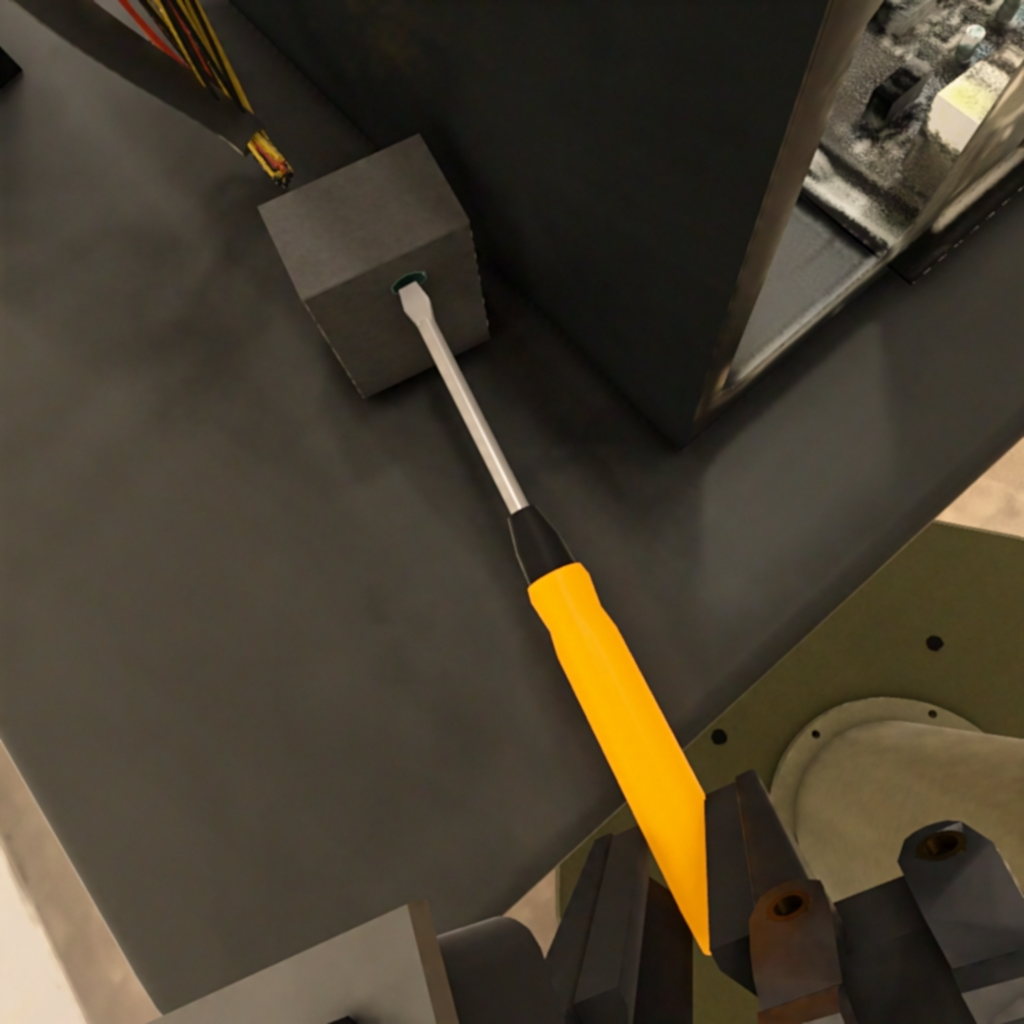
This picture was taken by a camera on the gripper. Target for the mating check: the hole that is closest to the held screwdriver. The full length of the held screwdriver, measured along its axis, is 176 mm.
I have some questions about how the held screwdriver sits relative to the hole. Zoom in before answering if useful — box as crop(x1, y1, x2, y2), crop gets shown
crop(330, 240, 470, 380)
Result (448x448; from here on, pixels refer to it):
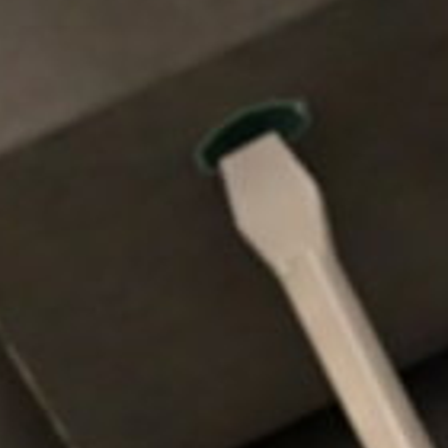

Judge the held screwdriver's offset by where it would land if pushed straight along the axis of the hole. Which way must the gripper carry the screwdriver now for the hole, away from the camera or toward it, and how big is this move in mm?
Away from the camera, 1.6 mm.

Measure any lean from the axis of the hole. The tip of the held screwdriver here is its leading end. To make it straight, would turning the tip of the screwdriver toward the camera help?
Yes

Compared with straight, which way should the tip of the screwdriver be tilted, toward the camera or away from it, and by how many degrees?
Toward the camera, 2°

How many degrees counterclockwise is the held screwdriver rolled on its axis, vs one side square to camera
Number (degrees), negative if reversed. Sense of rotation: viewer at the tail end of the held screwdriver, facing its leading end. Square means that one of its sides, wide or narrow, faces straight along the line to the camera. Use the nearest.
2

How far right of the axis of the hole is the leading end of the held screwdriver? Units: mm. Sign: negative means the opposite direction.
-0.9

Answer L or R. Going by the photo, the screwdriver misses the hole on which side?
L

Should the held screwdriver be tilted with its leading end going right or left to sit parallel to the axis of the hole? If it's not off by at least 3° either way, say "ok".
ok

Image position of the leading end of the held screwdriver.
(248,149)

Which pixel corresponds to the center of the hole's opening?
(253,136)

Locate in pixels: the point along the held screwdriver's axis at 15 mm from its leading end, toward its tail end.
(316,284)

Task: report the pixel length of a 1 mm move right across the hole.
11.5

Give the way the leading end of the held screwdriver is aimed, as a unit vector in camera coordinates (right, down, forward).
[-0.43, -0.86, 0.29]

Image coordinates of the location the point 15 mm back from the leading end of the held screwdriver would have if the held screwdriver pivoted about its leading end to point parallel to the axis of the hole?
(320,285)

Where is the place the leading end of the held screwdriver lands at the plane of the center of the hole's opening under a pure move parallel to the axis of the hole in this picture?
(239,131)
